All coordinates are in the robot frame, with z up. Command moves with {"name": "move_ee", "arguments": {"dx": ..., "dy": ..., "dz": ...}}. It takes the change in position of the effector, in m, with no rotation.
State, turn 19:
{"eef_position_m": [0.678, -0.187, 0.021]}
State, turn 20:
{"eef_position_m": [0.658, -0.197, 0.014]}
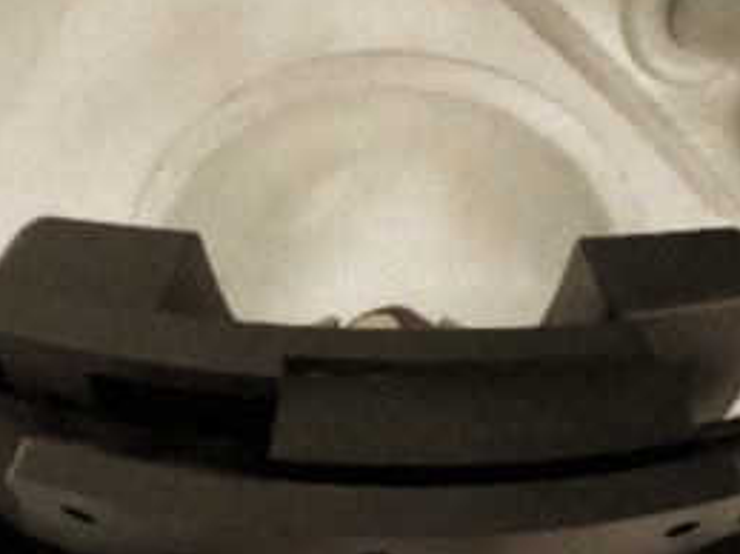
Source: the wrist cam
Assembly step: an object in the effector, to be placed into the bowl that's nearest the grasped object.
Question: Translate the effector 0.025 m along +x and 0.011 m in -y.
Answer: {"name": "move_ee", "arguments": {"dx": 0.025, "dy": -0.011, "dz": 0.000}}
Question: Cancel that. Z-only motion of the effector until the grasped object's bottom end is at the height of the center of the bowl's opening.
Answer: {"name": "move_ee", "arguments": {"dx": 0.000, "dy": 0.000, "dz": -0.005}}
